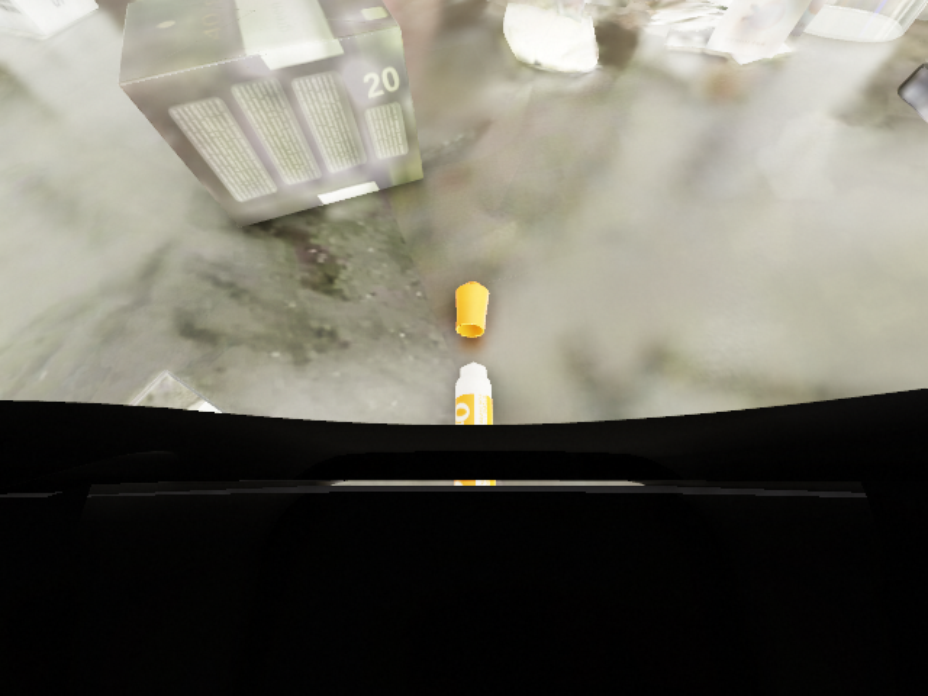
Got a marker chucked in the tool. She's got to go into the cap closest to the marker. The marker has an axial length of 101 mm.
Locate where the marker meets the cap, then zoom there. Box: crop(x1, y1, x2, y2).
crop(400, 280, 570, 450)
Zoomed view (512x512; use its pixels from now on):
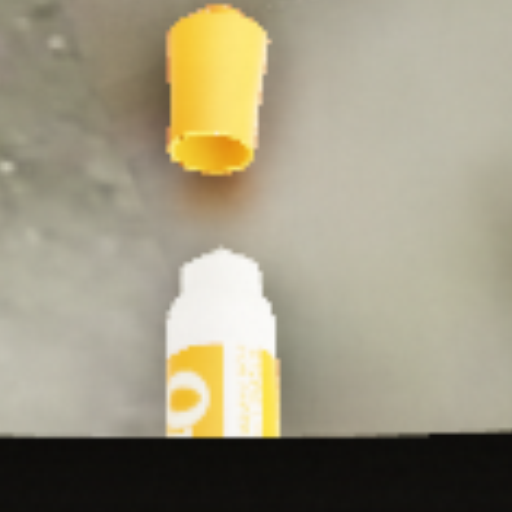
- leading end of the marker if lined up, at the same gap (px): (205, 255)
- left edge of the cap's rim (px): (172, 150)
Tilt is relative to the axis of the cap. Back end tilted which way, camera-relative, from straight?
Toward the camera.
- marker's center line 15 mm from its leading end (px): (221, 334)
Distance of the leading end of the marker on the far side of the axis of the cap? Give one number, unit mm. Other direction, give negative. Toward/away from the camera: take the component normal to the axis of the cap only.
-3
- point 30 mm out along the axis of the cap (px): (201, 315)
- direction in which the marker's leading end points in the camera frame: [0.00, -0.86, 0.50]
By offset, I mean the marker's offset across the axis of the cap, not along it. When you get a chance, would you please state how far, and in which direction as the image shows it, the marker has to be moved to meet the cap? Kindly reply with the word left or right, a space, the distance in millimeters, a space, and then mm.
left 2 mm
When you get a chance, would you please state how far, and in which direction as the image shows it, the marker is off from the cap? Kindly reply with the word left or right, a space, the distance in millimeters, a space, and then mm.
right 2 mm
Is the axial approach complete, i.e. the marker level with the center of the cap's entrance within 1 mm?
no
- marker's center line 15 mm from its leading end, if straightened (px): (215, 337)
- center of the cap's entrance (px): (211, 152)
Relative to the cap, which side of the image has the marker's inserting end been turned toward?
Left
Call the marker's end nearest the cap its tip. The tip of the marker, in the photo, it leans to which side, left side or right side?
left
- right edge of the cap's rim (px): (250, 154)
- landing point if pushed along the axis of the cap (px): (225, 145)
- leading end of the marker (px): (220, 249)
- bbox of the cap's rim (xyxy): [173, 133, 249, 170]
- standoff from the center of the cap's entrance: 20 mm
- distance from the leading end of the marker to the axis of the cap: 4 mm
